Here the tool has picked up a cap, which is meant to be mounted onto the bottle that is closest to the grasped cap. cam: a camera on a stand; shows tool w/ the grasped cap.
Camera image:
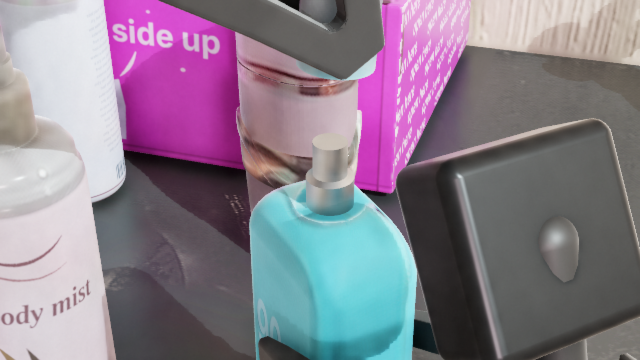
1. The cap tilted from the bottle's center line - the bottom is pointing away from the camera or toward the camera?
toward

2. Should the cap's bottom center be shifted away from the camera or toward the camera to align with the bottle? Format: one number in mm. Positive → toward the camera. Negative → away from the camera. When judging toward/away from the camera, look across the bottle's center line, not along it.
-1

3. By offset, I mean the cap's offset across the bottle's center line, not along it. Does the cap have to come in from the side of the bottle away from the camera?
No

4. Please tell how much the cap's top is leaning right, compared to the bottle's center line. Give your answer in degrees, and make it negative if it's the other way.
4

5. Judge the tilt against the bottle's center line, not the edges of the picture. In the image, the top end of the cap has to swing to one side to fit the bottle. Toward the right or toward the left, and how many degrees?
Toward the left, 4°

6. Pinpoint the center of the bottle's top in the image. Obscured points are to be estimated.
x=330, y=141

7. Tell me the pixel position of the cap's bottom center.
x=335, y=64

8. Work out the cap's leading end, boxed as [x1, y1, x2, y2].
[295, 49, 375, 80]

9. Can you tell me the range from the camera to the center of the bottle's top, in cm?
26.5 cm

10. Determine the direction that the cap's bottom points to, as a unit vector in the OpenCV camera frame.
[-0.07, 0.87, 0.49]

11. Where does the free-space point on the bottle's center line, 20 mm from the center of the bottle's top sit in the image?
x=330, y=76

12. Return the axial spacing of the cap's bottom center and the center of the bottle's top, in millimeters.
24 mm

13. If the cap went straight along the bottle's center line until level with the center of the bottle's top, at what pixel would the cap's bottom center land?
x=335, y=143
